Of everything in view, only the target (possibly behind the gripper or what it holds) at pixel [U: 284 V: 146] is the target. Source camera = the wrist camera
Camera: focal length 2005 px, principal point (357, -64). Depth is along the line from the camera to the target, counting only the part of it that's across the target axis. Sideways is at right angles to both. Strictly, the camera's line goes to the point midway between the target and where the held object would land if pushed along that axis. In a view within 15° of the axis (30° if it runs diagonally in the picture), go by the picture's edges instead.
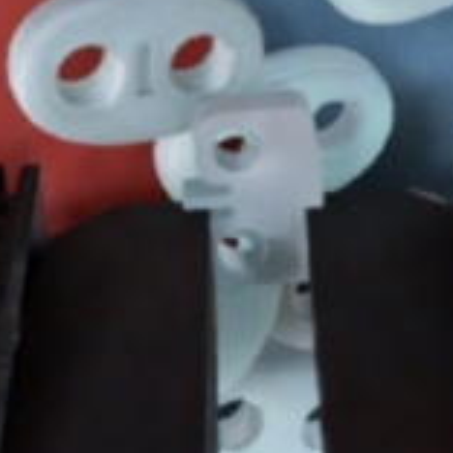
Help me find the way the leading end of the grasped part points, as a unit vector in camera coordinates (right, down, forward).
[-0.07, -0.42, 0.91]
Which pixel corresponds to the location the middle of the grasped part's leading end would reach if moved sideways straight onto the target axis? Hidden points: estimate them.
(302, 168)
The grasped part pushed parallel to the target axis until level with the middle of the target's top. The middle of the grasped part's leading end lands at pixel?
(235, 157)
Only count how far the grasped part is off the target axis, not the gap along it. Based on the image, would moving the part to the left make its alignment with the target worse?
Yes
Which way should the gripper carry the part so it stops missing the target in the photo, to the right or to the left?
It should carry it to the right.
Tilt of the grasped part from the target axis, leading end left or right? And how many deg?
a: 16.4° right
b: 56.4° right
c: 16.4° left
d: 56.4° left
a
